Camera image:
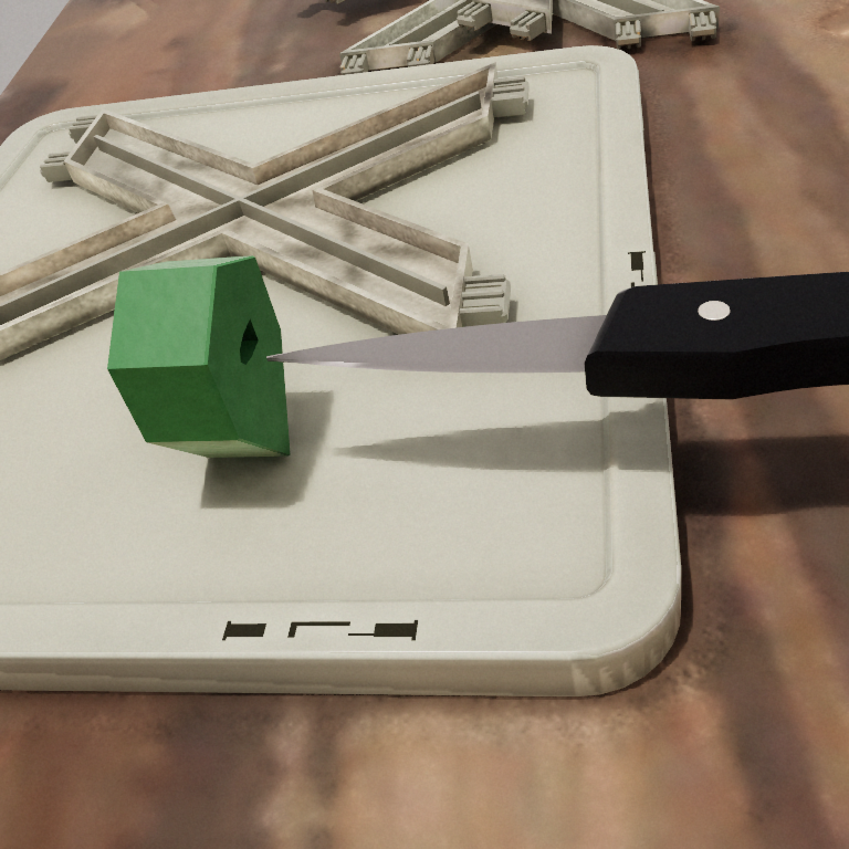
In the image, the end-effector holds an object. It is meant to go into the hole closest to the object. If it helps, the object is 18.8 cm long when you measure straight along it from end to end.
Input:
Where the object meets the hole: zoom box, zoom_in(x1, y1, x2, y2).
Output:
zoom_in(180, 250, 380, 450)
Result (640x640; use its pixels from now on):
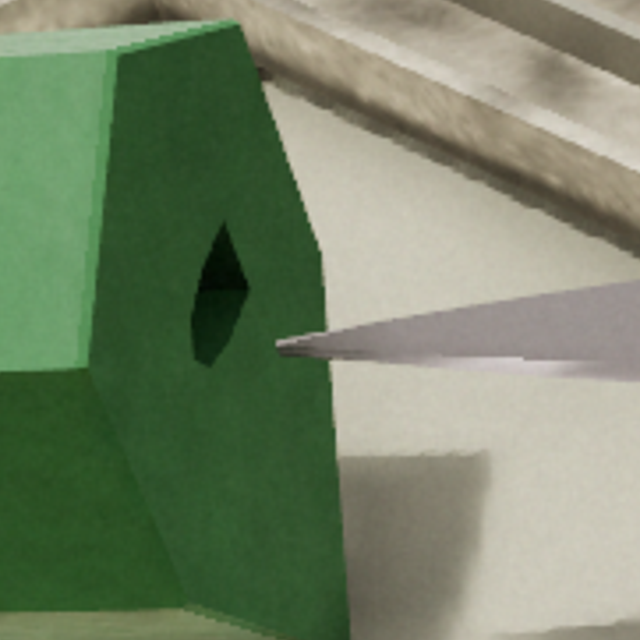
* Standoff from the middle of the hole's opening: 4.0 mm
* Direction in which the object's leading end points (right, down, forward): [-0.97, 0.02, 0.23]
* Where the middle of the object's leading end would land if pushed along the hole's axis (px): [221, 352]
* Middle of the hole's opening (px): [215, 306]
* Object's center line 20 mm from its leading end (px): [571, 338]
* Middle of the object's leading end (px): [278, 349]
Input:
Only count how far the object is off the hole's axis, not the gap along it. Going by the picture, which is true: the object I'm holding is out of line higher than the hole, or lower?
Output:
lower
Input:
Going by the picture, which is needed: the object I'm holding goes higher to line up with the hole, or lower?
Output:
higher
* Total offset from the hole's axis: 3.1 mm
